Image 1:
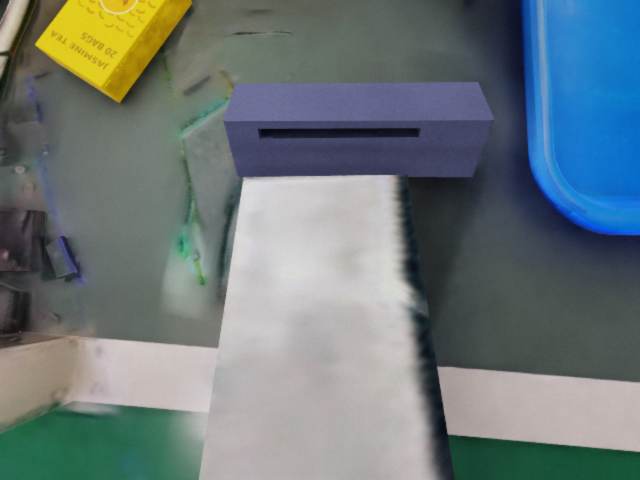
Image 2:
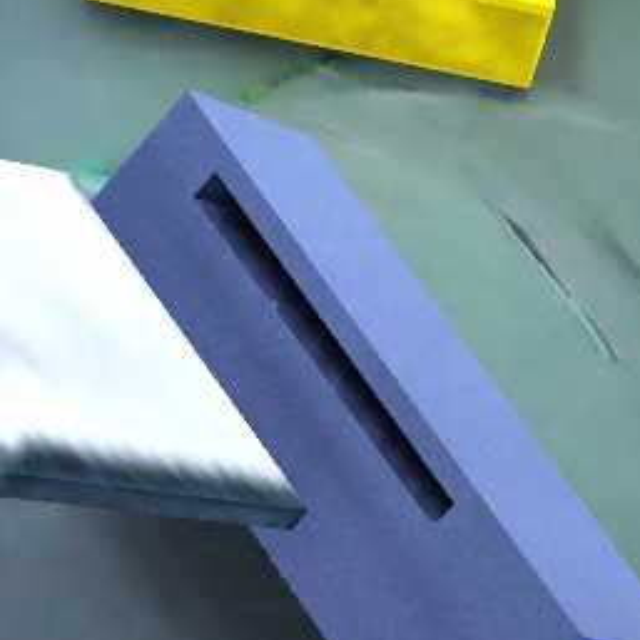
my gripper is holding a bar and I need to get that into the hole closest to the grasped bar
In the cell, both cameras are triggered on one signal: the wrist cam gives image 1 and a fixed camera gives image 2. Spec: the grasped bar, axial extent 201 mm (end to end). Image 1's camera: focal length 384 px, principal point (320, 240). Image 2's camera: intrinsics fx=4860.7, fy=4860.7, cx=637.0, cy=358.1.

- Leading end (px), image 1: (325, 179)
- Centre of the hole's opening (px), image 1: (338, 133)
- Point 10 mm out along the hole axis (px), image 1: (338, 146)
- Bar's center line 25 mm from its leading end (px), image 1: (325, 221)
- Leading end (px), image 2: (176, 348)
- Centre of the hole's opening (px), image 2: (320, 345)
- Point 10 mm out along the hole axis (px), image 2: (281, 332)
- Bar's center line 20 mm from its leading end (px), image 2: (87, 335)
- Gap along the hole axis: 19.6 mm
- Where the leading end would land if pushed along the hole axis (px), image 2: (252, 373)
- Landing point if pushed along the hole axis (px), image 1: (326, 153)

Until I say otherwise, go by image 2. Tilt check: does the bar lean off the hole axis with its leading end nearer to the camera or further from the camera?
Nearer

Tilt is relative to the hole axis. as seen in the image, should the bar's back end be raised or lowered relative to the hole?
it should be raised.

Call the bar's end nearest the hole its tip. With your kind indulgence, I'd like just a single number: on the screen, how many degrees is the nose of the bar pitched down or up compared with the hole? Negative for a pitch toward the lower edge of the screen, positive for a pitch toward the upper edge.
+7°

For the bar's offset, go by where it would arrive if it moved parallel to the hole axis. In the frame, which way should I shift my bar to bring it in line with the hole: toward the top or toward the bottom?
top

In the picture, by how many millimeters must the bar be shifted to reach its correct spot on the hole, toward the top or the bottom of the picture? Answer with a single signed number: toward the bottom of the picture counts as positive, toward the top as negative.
-7.7 mm

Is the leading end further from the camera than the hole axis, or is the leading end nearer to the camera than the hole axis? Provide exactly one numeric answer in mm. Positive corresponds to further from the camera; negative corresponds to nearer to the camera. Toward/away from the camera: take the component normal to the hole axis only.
11.5

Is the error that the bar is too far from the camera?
Yes
